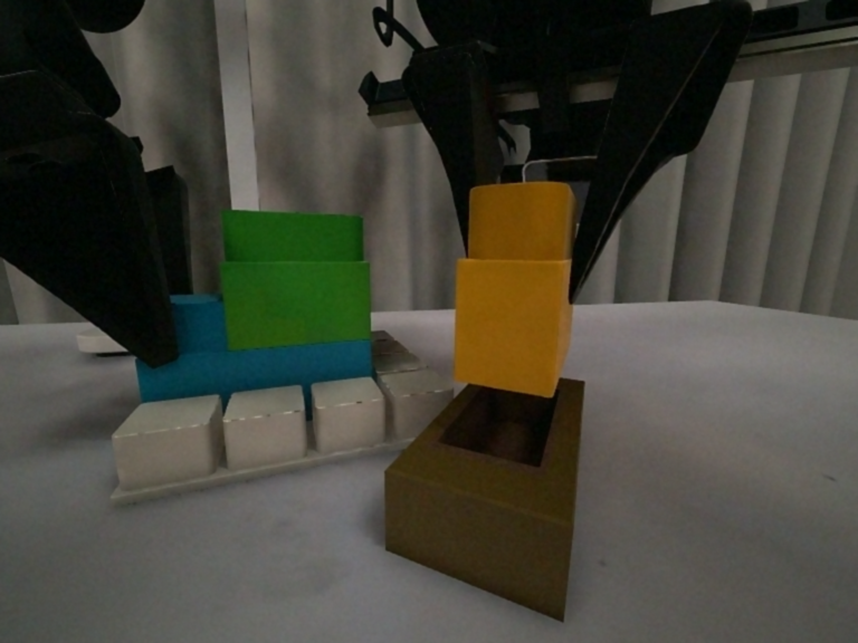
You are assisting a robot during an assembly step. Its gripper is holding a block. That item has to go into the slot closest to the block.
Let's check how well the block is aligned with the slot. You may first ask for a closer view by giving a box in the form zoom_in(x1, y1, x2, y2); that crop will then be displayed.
zoom_in(260, 150, 640, 530)
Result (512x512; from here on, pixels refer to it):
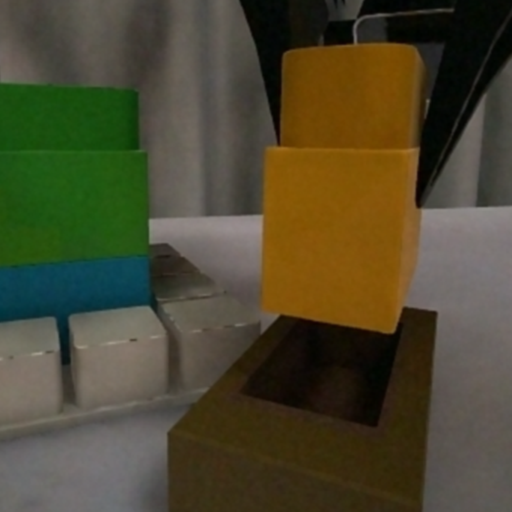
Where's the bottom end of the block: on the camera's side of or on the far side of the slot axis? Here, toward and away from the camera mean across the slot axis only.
Far side
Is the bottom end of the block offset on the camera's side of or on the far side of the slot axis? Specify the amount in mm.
2.6 mm to the far side
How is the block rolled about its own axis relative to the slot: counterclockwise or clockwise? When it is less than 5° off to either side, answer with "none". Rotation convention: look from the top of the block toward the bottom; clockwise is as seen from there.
none
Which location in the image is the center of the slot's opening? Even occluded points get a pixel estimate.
(334, 352)
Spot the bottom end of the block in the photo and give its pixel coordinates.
(350, 284)
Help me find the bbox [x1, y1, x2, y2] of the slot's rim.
[237, 307, 403, 428]
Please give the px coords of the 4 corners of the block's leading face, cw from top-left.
(259, 311), (325, 253), (417, 264), (394, 335)
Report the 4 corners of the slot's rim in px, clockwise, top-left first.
(308, 307), (403, 322), (376, 428), (237, 393)
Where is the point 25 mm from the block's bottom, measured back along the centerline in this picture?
(357, 193)
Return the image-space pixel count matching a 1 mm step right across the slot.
3.7
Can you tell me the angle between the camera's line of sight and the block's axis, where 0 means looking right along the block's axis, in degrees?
73
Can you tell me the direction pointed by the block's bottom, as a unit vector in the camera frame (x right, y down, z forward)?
[-0.01, 0.98, 0.20]
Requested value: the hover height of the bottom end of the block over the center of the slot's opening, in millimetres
19.3
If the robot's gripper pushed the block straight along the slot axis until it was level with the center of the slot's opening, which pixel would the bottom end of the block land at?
(346, 349)
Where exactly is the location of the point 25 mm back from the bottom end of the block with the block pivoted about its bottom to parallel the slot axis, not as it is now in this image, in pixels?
(357, 193)
